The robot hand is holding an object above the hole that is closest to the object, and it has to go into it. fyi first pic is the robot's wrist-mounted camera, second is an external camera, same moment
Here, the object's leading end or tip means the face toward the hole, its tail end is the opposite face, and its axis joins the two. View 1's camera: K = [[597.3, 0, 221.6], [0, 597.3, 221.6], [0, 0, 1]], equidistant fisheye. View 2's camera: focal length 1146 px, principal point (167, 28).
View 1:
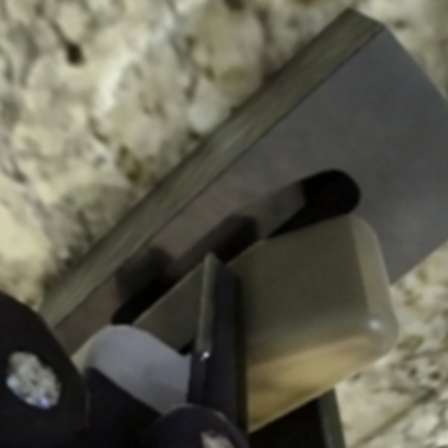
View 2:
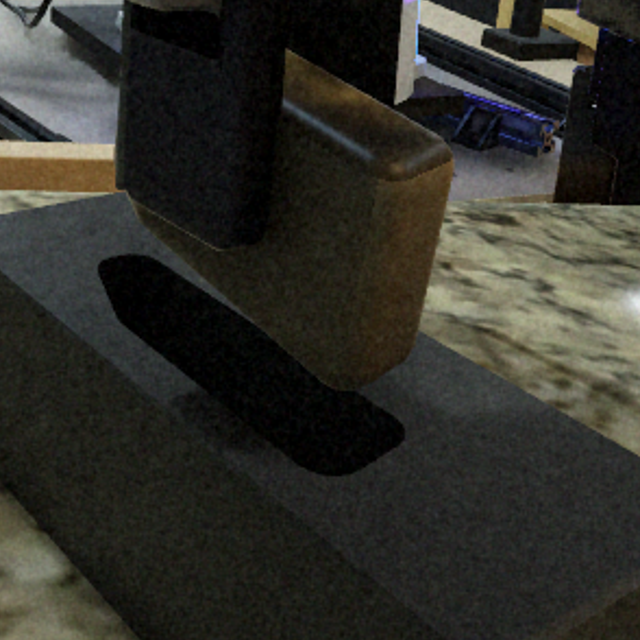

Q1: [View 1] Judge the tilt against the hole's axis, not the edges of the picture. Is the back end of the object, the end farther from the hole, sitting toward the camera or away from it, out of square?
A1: Away from it

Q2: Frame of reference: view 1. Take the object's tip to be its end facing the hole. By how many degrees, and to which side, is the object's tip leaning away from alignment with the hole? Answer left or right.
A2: 6 degrees, right
